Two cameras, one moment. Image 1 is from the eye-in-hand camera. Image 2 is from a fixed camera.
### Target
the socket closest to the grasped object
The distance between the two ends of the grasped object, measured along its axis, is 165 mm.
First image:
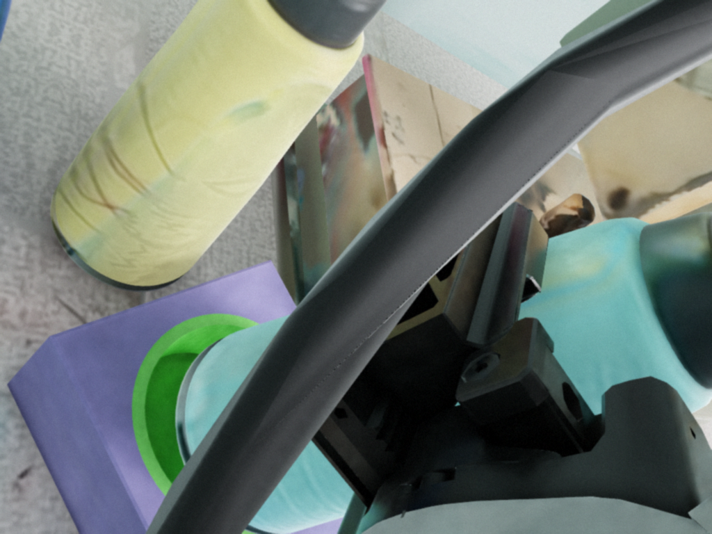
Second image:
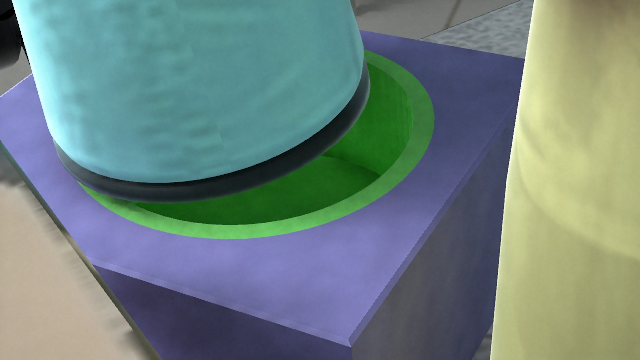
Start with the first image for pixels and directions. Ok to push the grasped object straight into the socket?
Not yet. Swing the grasped object's back end 6 deg up in the image and 2 deg closer to the camera, pivoting on its leading end. Move the grasped object 6.7 mm up in the image and 3.5 mm closer to the camera. Then slide it straight in.
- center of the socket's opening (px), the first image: (240, 419)
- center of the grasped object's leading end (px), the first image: (261, 429)
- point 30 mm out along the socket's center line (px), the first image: (286, 395)
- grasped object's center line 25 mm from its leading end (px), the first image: (305, 416)
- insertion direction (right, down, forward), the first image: [-0.63, 0.43, 0.65]
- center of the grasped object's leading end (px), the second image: (208, 109)
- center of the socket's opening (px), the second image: (244, 124)
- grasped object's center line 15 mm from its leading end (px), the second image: (190, 50)
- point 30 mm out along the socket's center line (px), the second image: (225, 2)
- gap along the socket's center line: 4.1 mm
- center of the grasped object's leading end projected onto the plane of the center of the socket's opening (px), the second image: (211, 125)
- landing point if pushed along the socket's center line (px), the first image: (255, 432)
